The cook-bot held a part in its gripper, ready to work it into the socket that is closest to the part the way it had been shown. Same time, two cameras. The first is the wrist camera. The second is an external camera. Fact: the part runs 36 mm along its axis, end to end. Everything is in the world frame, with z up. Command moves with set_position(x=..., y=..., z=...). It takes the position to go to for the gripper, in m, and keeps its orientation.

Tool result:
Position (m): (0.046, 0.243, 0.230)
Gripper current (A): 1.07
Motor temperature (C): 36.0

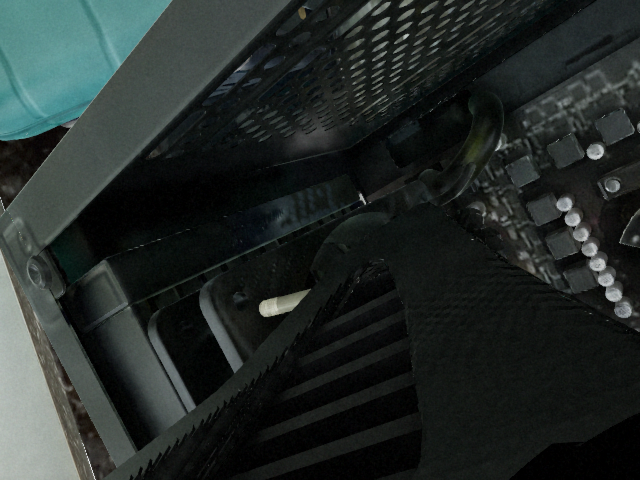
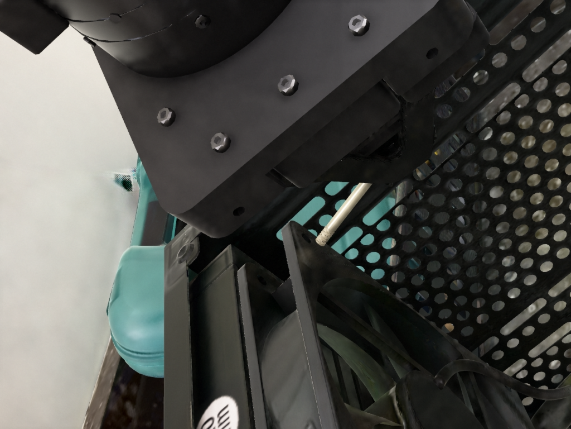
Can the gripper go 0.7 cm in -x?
set_position(x=0.039, y=0.243, z=0.230)
